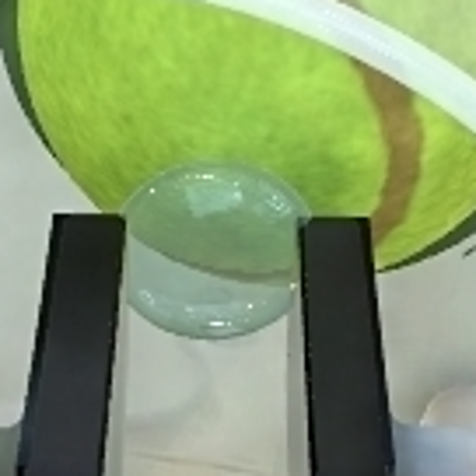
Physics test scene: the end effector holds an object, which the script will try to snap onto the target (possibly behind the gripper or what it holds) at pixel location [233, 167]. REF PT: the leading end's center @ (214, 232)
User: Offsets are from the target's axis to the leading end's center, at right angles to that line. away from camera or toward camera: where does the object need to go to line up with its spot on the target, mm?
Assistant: toward camera, 2 mm
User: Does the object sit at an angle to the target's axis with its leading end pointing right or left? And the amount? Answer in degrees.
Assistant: 12 deg left
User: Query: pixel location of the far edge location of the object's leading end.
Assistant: (188, 308)
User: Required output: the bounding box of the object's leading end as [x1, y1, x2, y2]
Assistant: [115, 150, 312, 310]
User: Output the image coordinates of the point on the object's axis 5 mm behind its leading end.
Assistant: (214, 263)
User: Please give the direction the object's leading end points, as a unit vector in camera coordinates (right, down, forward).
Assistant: [-0.08, -0.42, 0.90]
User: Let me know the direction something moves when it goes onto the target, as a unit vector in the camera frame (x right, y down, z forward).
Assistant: [0.13, -0.42, 0.90]
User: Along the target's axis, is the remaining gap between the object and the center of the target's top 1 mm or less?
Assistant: No
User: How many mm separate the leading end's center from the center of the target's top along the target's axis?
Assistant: 8 mm
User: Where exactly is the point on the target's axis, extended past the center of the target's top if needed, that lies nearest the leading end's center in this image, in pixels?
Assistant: (216, 214)
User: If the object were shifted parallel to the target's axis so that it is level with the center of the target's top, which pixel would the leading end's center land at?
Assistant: (231, 184)
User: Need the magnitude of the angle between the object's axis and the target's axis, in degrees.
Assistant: 12
